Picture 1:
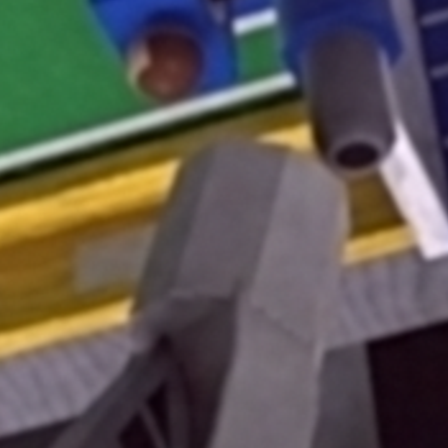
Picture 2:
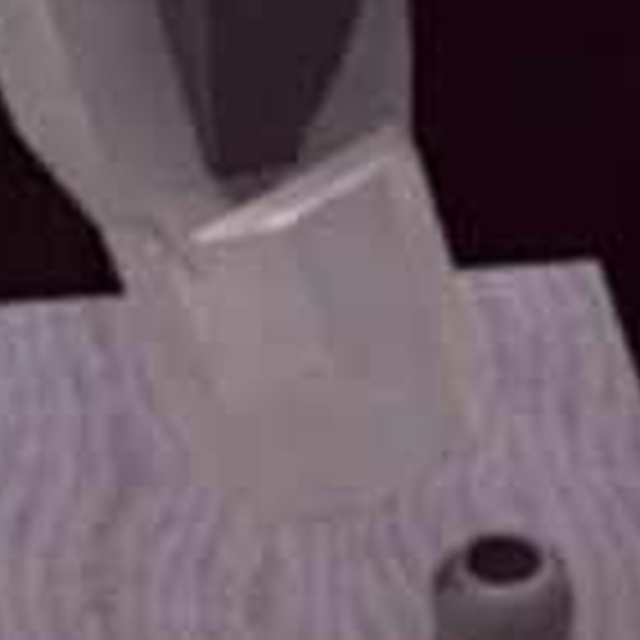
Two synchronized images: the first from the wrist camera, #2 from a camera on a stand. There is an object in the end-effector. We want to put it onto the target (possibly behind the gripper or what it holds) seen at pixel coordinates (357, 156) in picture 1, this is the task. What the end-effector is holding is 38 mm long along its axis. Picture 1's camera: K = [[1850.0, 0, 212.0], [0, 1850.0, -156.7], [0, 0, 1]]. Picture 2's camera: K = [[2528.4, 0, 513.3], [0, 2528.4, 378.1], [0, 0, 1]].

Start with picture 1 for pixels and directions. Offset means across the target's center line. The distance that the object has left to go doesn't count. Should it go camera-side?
No.
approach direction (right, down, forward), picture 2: [-0.01, 0.82, 0.57]
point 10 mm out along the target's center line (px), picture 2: [505, 418]
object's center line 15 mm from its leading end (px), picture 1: [227, 327]
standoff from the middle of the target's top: 6 mm
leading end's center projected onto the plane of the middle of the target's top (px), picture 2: [351, 516]
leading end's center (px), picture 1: [263, 195]

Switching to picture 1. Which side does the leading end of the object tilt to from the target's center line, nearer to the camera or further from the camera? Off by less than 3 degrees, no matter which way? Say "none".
further

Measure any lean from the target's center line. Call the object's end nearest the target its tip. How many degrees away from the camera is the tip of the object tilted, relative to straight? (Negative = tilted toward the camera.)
4°
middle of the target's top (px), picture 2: [503, 560]
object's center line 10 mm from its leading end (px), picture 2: [295, 289]
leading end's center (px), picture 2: [349, 439]
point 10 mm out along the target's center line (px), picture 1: [370, 242]

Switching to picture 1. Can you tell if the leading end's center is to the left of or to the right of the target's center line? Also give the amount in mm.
9 mm left

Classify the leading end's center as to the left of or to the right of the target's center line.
left
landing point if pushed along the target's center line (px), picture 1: [259, 148]

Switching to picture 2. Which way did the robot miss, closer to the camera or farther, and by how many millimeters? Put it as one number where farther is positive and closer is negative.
+4 mm
